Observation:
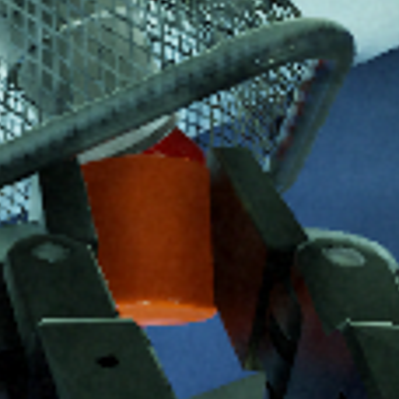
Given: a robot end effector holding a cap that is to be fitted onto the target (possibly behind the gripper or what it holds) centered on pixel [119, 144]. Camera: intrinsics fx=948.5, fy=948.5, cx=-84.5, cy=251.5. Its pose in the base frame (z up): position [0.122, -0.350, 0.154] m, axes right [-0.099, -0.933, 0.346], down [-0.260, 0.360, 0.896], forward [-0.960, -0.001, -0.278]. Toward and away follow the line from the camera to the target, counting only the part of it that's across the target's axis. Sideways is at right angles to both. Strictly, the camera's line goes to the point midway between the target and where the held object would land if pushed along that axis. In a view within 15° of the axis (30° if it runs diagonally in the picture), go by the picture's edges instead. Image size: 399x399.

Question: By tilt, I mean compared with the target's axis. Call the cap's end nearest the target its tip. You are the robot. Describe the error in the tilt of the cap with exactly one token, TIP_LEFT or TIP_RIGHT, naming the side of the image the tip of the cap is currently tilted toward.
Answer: TIP_RIGHT

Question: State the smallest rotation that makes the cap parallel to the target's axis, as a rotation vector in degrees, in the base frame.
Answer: [22, 3, 0]

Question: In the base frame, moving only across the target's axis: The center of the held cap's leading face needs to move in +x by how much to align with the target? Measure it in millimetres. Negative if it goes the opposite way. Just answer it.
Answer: 2

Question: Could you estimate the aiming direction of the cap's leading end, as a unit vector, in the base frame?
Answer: [0.05, -0.37, -0.93]

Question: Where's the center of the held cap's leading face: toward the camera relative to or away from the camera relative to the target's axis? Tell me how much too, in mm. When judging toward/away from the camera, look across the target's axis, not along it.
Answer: away, 2 mm

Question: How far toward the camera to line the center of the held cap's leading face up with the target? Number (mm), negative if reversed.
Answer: 2
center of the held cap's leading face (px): (133, 177)
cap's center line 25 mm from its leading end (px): (137, 315)
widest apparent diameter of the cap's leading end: 155 px
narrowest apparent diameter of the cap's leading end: 43 px
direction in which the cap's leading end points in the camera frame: [0.02, -0.98, 0.21]
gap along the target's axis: 6 mm
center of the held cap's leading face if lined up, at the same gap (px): (133, 174)
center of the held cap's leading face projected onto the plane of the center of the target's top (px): (119, 147)
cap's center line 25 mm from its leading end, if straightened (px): (192, 304)
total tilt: 22.1°
